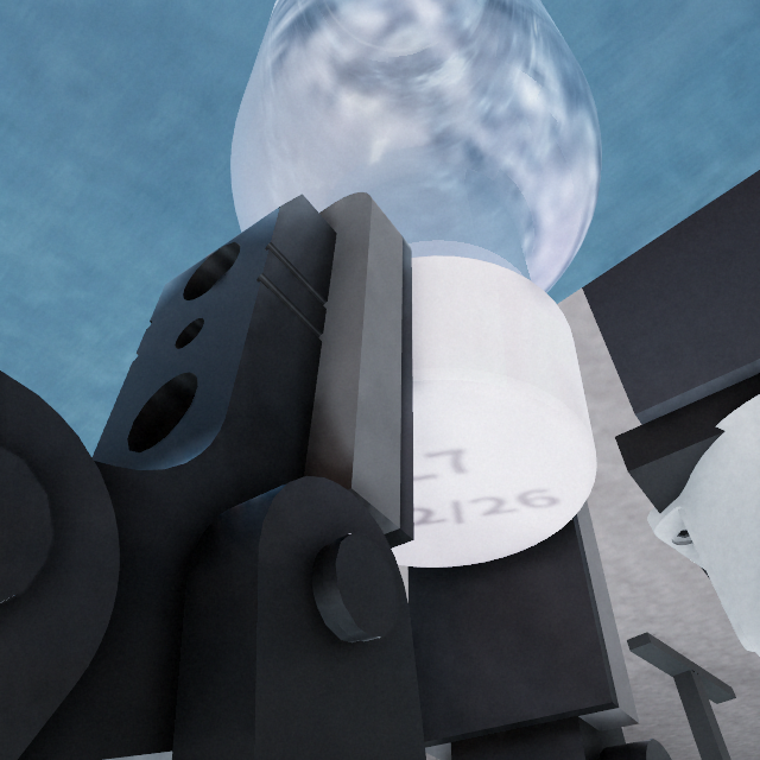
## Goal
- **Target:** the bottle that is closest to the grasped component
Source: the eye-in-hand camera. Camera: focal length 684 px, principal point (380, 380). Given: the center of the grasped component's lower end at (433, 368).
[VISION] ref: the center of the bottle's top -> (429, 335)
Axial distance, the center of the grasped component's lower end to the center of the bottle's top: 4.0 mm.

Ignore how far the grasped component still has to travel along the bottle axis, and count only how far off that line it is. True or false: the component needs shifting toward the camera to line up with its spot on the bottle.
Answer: True
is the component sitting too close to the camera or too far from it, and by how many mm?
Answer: too far from the camera, 2 mm
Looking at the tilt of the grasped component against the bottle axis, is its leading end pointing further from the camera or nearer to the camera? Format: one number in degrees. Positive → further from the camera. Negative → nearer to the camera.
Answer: -1
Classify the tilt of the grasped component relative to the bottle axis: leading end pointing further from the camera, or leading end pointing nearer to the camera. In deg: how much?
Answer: nearer, 1°
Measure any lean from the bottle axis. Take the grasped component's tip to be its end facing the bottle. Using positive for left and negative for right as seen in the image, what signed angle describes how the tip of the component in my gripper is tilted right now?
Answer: -3°
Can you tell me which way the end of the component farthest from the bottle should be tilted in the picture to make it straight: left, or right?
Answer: Right
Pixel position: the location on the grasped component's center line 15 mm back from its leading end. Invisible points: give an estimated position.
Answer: (438, 472)
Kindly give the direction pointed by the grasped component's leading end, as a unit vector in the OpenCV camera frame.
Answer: [0.02, -0.71, 0.70]
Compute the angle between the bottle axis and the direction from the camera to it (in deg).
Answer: 40°
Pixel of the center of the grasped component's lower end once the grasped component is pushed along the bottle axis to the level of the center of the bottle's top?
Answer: (430, 346)
